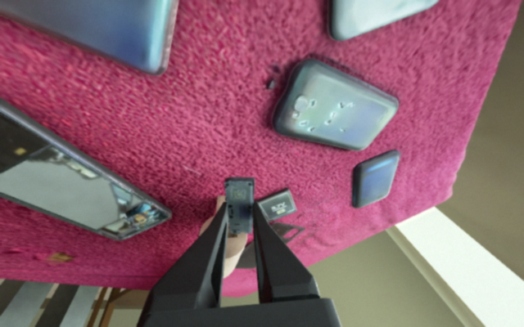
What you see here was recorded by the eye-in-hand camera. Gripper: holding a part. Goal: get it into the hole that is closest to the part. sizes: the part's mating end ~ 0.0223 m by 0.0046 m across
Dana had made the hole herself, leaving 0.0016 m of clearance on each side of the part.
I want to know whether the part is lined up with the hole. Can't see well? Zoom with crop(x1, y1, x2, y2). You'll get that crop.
crop(190, 130, 310, 250)
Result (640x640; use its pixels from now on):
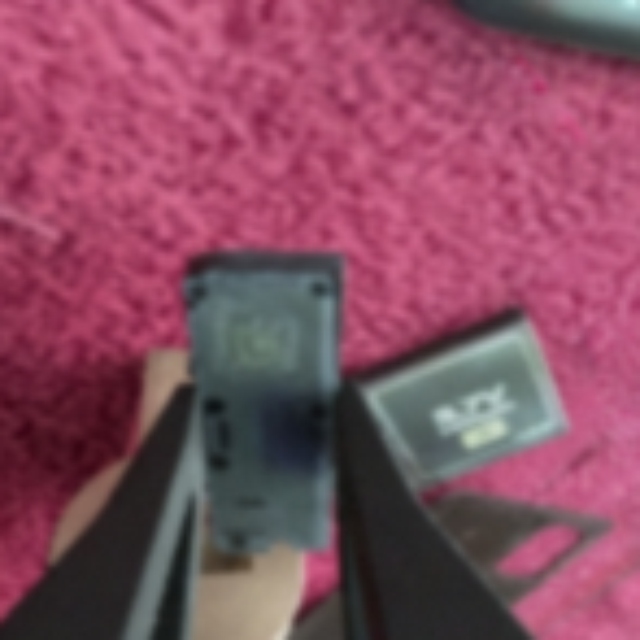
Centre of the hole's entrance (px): x=181, y=555
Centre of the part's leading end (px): x=272, y=544
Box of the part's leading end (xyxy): [218, 531, 324, 558]
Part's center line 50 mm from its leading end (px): x=263, y=344
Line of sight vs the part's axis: 33°
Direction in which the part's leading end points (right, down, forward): [-0.05, 0.82, 0.58]
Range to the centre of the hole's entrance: 17.8 cm
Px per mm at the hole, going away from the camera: 5.3
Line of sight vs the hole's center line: 30°
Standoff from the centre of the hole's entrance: 7.4 mm
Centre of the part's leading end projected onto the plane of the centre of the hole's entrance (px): x=263, y=566
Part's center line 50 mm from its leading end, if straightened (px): x=347, y=359
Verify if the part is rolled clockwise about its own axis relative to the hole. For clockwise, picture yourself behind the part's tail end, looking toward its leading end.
Yes
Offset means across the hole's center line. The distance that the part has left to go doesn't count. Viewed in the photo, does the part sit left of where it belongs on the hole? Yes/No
No
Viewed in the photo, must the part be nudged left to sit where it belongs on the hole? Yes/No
Yes
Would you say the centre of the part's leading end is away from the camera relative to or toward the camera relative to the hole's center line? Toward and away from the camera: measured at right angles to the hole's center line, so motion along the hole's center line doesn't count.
Away
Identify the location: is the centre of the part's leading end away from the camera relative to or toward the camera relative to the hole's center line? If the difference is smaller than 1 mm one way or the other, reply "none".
Away
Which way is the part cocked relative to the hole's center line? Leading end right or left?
Right
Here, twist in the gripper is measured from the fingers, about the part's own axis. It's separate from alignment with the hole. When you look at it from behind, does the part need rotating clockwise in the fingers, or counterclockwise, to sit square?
counterclockwise
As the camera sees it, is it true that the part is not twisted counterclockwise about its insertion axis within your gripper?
Yes
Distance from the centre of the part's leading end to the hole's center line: 15.0 mm
